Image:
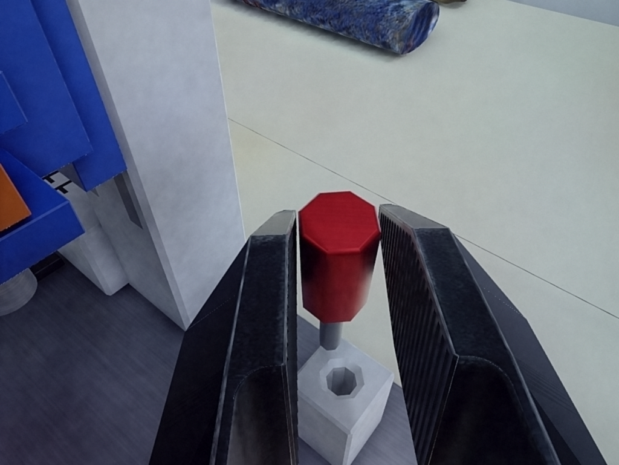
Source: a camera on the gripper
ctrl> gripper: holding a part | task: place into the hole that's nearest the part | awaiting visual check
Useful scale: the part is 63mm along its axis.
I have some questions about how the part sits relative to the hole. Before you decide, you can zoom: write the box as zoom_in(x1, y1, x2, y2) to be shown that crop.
zoom_in(240, 270, 420, 450)
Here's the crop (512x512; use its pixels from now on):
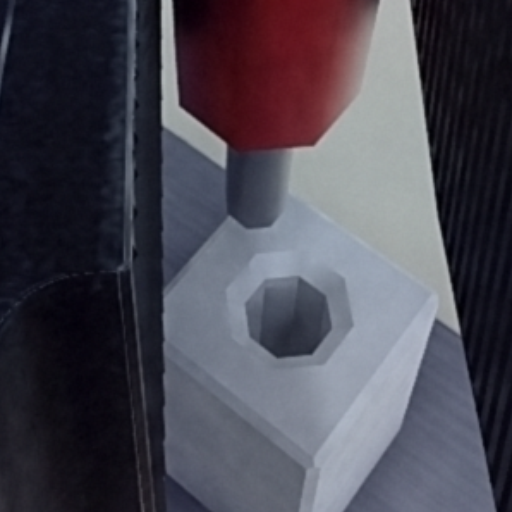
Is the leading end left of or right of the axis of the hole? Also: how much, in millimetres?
5 mm left
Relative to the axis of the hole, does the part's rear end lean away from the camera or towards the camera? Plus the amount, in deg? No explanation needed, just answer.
8° towards
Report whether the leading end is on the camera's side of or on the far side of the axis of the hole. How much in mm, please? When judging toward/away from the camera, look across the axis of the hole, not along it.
6 mm to the far side
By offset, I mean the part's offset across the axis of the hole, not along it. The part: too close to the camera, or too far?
Too far
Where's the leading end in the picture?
(253, 217)
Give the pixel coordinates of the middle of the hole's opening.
(288, 307)
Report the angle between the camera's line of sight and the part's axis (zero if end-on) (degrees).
21
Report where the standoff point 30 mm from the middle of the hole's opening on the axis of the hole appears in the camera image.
(307, 154)
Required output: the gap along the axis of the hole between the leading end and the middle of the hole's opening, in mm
8
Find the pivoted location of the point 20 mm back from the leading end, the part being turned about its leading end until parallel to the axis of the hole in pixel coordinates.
(261, 110)
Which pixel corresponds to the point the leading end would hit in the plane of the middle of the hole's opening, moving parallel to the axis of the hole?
(251, 253)
